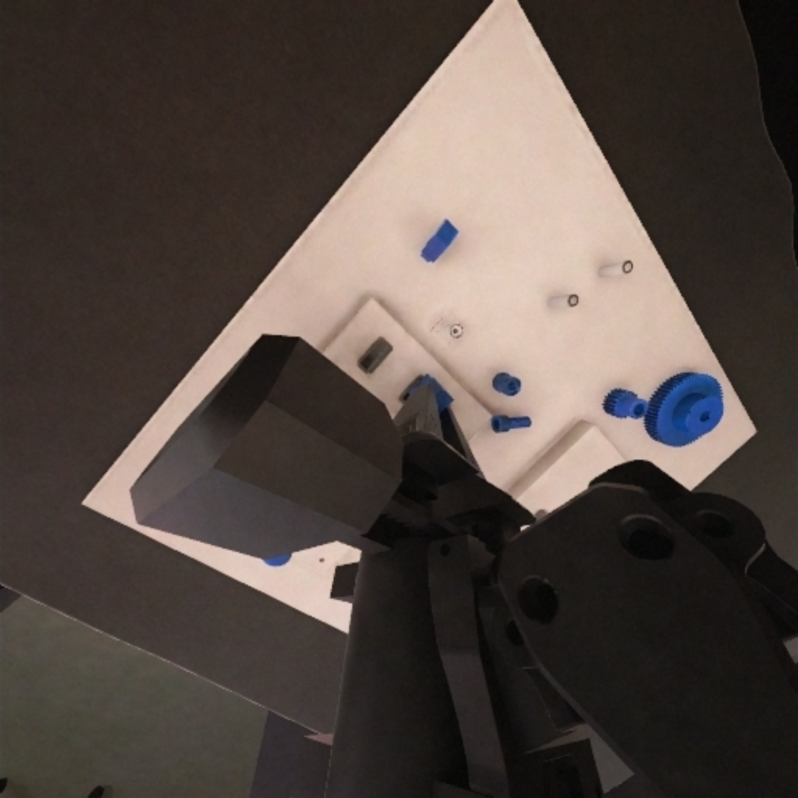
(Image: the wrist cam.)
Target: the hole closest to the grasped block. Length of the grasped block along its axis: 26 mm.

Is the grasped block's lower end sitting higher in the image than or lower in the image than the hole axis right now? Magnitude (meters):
0.0050 m higher

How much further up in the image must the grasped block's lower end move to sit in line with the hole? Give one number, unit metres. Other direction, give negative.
-0.0050

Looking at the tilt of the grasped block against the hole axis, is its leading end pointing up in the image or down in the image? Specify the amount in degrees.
Hard to tell from this view: somewhere between 46° up and 4° up. A closer look or another angle would help.

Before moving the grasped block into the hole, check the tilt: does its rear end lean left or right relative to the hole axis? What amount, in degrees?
Can't tell exactly from this view: probably between 16° left and 26° right. I'd look again from closer, or from another side.

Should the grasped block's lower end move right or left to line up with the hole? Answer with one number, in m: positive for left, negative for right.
0.0030

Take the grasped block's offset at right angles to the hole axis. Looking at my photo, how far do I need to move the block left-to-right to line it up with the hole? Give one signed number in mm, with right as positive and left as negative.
-3.0 mm
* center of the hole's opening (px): (416, 393)
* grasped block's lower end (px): (421, 386)
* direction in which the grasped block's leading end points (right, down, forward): [-0.23, -0.49, 0.84]
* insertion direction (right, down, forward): [-0.15, -0.27, 0.95]

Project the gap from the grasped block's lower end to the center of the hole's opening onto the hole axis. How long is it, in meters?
Hard to tell from this far: about 0.0000 to 0.0130 m. A closer look would help.
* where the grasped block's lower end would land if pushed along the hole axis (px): (420, 385)
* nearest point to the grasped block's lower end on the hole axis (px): (417, 394)
